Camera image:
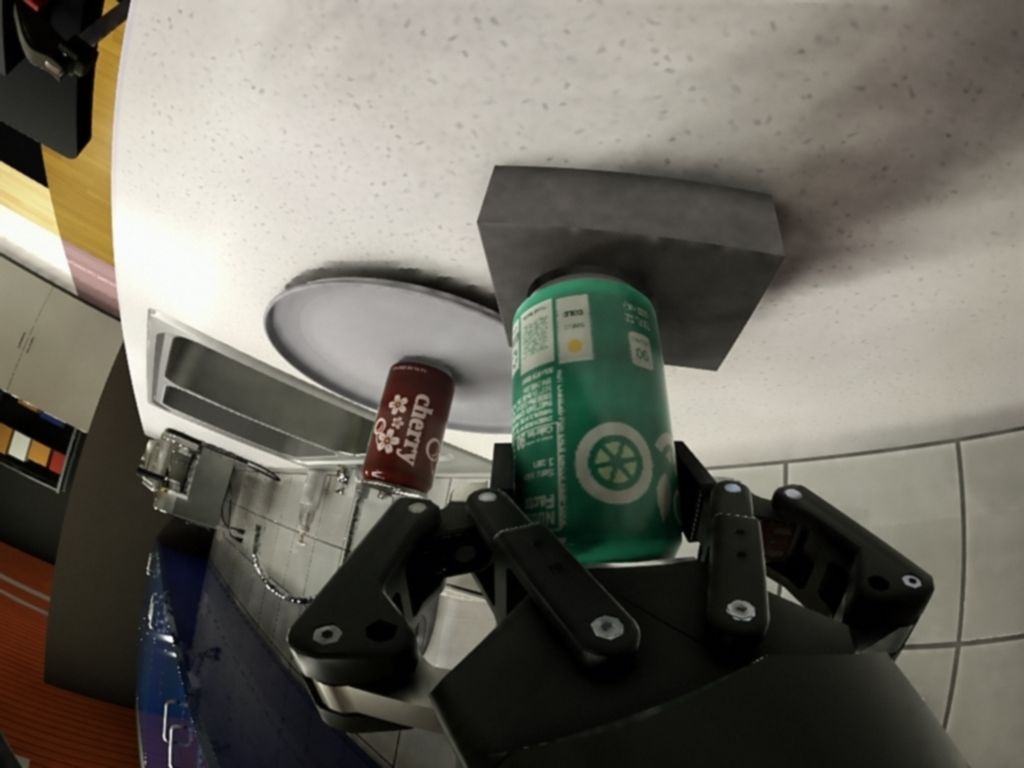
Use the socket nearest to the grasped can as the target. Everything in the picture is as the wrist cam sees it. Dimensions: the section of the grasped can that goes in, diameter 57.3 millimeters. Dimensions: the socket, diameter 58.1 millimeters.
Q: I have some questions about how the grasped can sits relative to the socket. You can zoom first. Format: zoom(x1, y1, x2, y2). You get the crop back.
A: zoom(260, 100, 790, 630)
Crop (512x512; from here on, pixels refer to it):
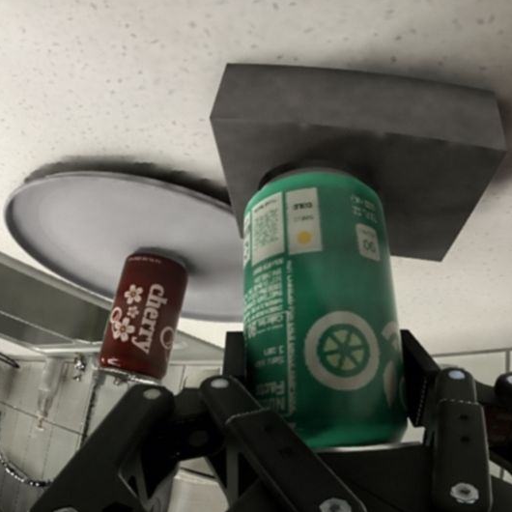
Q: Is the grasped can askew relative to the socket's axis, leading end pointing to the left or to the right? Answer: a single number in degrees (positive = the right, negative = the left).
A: -9.8
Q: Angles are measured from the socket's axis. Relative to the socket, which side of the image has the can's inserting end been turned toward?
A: Left
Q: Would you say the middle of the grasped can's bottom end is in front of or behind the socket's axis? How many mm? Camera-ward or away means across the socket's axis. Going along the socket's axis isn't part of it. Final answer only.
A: 12.7 mm in front
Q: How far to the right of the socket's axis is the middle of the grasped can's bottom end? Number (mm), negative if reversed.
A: -3.7
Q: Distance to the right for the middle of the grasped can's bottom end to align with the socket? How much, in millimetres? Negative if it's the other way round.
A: +3.7
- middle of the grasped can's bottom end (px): (312, 199)
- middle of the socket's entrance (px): (320, 199)
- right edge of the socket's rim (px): (383, 207)
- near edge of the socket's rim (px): (325, 160)
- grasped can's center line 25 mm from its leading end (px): (316, 252)
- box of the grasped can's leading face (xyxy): [256, 165, 367, 227]
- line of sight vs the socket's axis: 56.7°
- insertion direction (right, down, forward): [0.18, -0.91, 0.38]
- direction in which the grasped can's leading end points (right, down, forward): [0.01, -0.91, 0.41]
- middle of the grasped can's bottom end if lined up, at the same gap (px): (318, 216)
